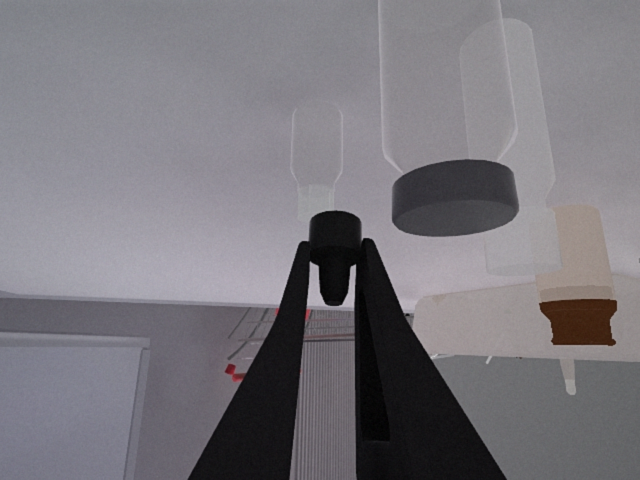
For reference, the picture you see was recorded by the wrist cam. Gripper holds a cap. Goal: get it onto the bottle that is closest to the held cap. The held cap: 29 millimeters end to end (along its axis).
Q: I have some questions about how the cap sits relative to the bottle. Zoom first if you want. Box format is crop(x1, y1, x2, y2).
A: crop(260, 180, 410, 330)
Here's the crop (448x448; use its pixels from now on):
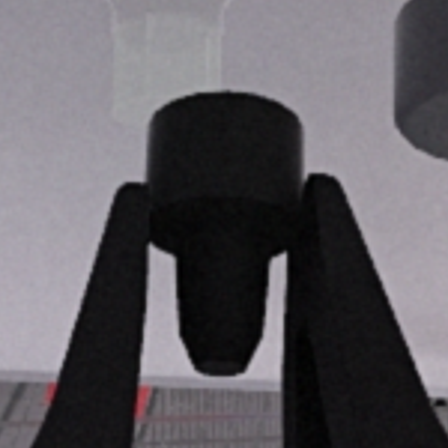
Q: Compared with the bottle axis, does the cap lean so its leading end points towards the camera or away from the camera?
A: away
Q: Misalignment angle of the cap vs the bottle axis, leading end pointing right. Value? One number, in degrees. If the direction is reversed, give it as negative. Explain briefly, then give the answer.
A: Leading end at (225, 131)
20 mm back along its center line: (224, 289)
If it were straight, that would be at (223, 299)
The difference has a component of 0.8 px left
At about 8.96 px/mm, that's 0.8 / 8.96 = 0.1 mm
Its rear end leans asin(0.1 / 20) = 0° that way
=> 0
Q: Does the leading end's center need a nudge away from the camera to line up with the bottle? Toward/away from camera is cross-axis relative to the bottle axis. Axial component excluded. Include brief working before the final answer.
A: Leading end at (225, 131), bottle at (166, 114)
Gap along the axis ≈ 3.6 mm
Pushed straight on, it lands at (225, 102)
Its miss has a component of 13.0 px towards the camera
Scale that way ≈ 2.72 px/mm
Offset = 13.0 / 2.72 = 4.8 mm
=> yes
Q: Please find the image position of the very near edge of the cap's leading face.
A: (227, 89)
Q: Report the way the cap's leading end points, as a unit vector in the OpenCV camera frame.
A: [0.02, -0.89, 0.46]
